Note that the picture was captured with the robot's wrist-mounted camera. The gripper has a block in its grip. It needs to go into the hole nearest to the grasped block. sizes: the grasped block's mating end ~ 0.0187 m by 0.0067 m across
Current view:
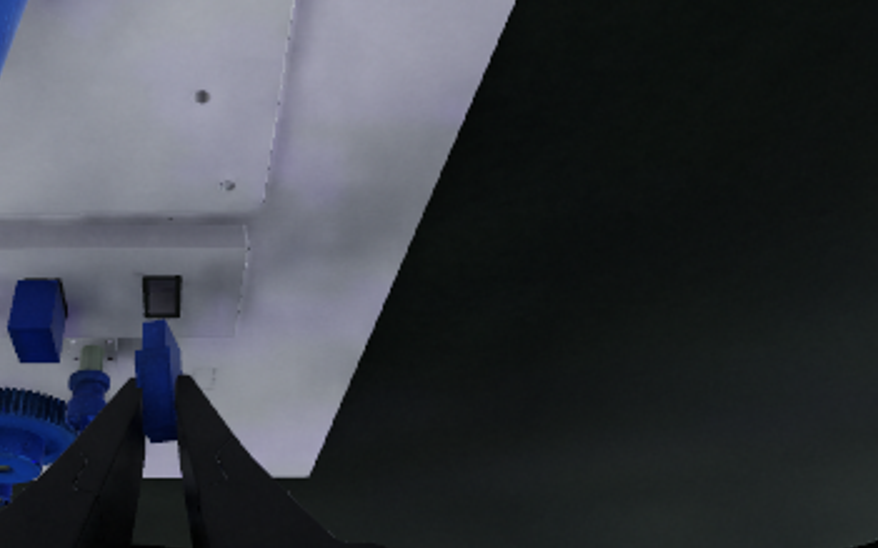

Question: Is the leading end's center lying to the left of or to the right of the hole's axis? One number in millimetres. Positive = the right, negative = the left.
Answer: 0.1
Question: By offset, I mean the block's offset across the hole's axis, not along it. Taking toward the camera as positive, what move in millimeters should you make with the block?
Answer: -2.9 mm
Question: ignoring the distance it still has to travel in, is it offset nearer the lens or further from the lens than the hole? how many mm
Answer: nearer the lens, 2.9 mm
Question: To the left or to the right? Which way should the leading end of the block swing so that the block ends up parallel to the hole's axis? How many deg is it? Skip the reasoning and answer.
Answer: right, 0.2 degrees
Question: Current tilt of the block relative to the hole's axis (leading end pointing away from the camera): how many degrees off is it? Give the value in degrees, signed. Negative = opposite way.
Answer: 0.8
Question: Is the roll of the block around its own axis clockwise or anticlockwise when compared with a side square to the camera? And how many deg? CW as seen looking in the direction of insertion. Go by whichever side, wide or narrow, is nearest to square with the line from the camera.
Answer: anticlockwise, 14.7 degrees
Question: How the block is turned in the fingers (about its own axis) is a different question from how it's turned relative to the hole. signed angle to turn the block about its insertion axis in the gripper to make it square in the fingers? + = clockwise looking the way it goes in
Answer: +11.2°
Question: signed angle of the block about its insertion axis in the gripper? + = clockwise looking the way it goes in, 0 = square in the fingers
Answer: -11.2°
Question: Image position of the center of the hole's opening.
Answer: (162, 298)
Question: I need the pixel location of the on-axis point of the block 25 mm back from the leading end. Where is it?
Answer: (162, 429)
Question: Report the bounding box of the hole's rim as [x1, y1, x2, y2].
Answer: [147, 279, 176, 316]
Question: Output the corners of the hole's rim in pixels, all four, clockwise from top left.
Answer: (147, 279), (176, 279), (175, 316), (148, 316)
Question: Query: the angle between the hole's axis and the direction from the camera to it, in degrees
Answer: 58.5 degrees
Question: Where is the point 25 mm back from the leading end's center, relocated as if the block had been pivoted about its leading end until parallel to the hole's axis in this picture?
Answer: (162, 429)
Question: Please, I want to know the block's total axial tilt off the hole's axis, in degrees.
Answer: 0.8 degrees
